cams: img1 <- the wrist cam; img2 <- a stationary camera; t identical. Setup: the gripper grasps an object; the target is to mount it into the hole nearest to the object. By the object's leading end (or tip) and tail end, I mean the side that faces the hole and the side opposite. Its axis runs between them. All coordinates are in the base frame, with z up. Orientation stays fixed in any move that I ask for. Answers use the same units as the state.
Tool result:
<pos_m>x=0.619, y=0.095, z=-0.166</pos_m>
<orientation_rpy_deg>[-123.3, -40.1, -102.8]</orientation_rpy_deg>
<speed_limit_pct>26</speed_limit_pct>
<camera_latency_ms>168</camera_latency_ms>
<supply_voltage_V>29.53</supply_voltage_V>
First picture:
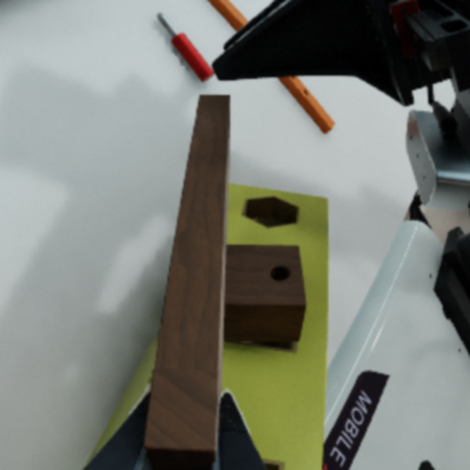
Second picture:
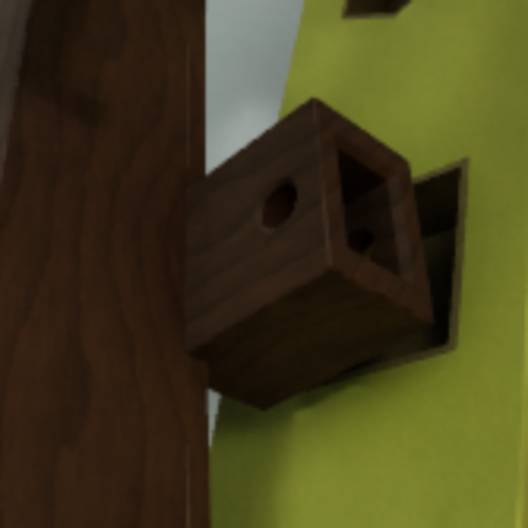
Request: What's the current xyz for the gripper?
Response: x=0.619, y=0.095, z=-0.166
